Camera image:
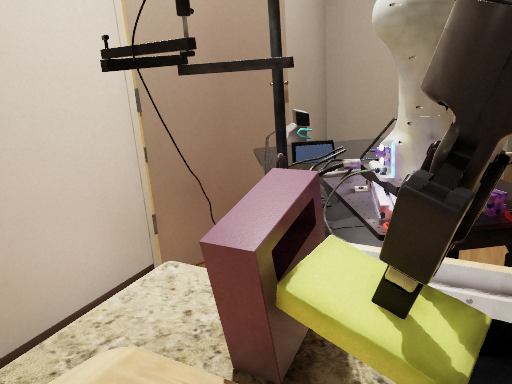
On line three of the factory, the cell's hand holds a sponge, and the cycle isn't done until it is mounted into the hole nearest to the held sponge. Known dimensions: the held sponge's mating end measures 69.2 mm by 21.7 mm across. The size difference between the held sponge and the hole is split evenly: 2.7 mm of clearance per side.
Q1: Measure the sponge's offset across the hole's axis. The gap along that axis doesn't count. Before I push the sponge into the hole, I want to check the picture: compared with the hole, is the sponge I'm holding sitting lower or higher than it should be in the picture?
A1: lower

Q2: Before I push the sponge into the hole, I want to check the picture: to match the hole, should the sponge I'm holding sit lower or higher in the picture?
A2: higher

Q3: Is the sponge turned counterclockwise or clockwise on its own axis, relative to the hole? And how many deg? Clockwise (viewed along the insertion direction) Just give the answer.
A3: 0°

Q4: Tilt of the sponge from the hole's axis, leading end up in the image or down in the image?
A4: up

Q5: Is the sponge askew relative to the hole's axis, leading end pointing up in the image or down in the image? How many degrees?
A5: up, 19°

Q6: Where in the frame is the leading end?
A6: (302, 267)

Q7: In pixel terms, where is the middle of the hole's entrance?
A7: (296, 236)

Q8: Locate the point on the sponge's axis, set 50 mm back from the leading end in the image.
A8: (367, 305)

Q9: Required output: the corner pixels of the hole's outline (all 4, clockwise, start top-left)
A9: (313, 195), (316, 224), (277, 284), (271, 251)

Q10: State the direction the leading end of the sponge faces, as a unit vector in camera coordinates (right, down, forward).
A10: [-0.78, -0.40, 0.48]

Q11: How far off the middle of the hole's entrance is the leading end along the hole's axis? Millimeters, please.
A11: 9.0 mm

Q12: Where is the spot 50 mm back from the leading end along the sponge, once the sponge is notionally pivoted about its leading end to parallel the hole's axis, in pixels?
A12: (374, 280)

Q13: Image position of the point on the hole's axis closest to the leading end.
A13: (308, 238)

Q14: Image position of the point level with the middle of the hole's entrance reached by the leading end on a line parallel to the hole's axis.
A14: (291, 264)
